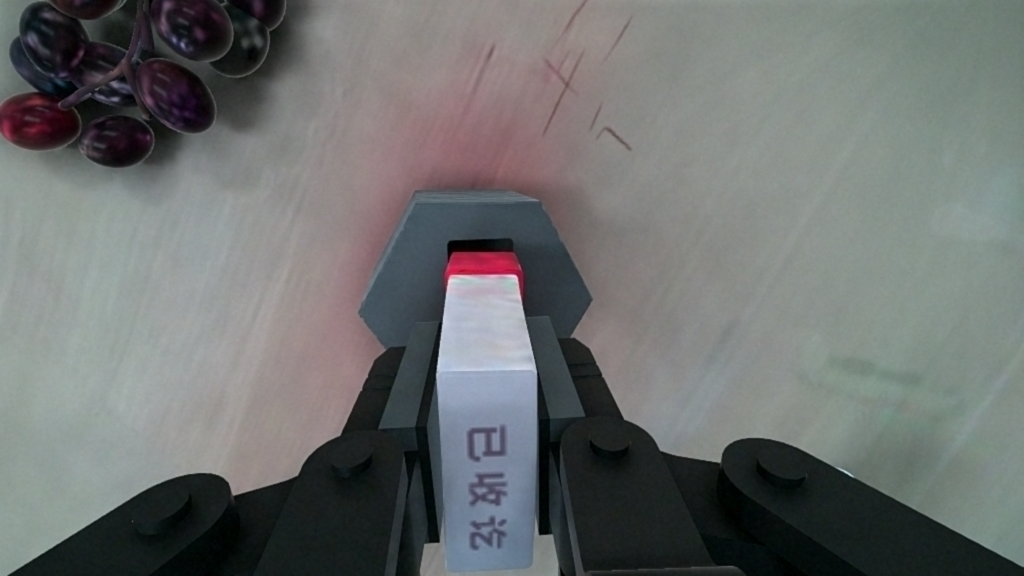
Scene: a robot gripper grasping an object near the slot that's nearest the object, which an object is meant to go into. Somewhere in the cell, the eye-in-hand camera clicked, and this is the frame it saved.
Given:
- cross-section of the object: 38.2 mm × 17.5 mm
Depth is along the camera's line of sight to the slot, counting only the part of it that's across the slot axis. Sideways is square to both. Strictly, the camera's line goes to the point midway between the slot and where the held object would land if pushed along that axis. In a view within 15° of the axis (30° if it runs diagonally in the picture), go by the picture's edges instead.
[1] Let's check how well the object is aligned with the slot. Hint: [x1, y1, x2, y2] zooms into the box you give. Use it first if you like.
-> [340, 140, 710, 510]
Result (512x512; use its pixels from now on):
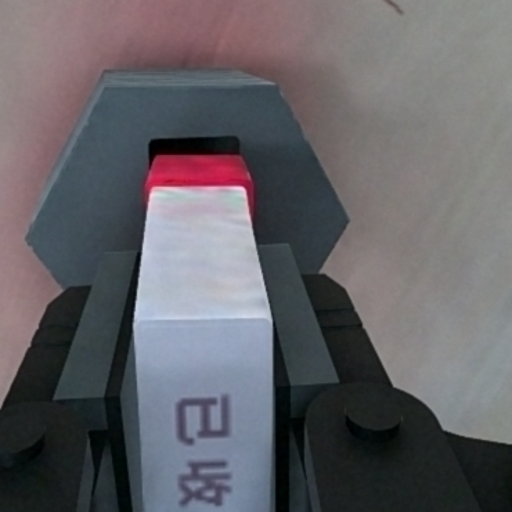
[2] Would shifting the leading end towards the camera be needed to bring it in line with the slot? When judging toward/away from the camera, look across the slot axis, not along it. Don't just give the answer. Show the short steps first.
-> Leading end at [199, 247], slot at [196, 230]
Gap along the axis ≈ 5.0 mm
Pushed straight in, it lands at [196, 239]
Its miss has a component of 8.1 px away from the camera
Scale that way ≈ 4.5 px/mm
Offset = 8.1 / 4.5 = 1.8 mm
=> yes
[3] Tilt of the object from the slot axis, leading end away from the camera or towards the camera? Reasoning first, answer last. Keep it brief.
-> Leading end at [199, 247]
50 mm back along its center line: [202, 383]
If it were straight, that would be at [257, 381]
The difference has a component of 18.7 px towards the camera
At about 6.87 px/mm, that's 18.7 / 6.87 = 2.7 mm
Its back end leans asin(2.7 / 50) = 3° that way, so its leading end points away from the camera
=> away
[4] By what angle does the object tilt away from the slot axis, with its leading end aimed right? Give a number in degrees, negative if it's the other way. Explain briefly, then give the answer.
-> Leading end at [199, 247]
50 mm back along its center line: [202, 383]
If it were straight, that would be at [257, 381]
The difference has a component of 51.2 px left
At about 8.05 px/mm, that's 51.2 / 8.05 = 6.4 mm
Its back end leans asin(6.4 / 50) = 7° that way, so its leading end points right
=> 7
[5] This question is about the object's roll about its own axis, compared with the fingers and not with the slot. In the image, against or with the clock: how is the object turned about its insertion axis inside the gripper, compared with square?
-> with the clock
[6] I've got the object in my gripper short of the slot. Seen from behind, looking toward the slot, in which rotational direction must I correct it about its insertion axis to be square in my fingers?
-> Counter-clockwise
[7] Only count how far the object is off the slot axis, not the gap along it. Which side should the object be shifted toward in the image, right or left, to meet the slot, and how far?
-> Right, 0.8 mm
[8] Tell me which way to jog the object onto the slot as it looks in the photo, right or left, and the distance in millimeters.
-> Right, 0.8 millimeters
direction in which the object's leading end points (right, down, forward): [-0.07, -0.27, 0.96]
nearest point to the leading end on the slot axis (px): [199, 238]
